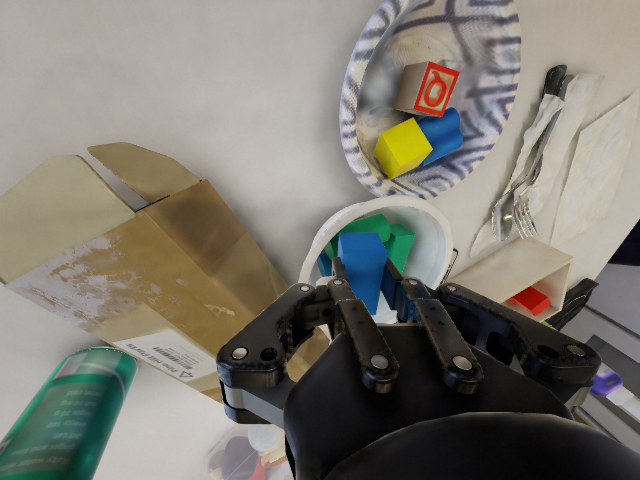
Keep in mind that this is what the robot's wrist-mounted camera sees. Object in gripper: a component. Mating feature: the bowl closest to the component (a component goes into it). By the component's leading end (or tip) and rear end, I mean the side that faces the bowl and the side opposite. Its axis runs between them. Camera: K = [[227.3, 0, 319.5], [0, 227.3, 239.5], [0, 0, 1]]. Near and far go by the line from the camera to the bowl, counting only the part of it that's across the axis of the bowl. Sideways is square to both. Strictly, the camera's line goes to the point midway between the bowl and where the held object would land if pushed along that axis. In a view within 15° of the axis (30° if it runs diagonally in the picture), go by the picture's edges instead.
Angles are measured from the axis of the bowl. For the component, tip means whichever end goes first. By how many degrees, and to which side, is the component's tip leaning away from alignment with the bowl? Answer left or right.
12 degrees, right
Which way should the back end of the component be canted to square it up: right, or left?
It should be canted right.
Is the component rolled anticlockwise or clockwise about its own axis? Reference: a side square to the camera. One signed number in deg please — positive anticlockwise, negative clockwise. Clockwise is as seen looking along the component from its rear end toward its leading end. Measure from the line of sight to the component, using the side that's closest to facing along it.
-17
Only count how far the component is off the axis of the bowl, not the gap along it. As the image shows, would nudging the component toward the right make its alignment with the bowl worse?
No
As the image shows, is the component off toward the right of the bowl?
No
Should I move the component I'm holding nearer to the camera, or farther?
I should move it farther.
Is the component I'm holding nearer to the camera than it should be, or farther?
It's nearer than it should be.
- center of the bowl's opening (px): (379,276)
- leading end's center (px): (354,263)
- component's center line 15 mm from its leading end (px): (357,275)
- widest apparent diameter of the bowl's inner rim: 152 px
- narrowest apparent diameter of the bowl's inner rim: 103 px
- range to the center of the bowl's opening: 22.2 cm
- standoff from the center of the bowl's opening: 4 mm
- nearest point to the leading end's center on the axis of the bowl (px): (381,279)
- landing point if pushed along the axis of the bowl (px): (353,260)
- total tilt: 14 deg
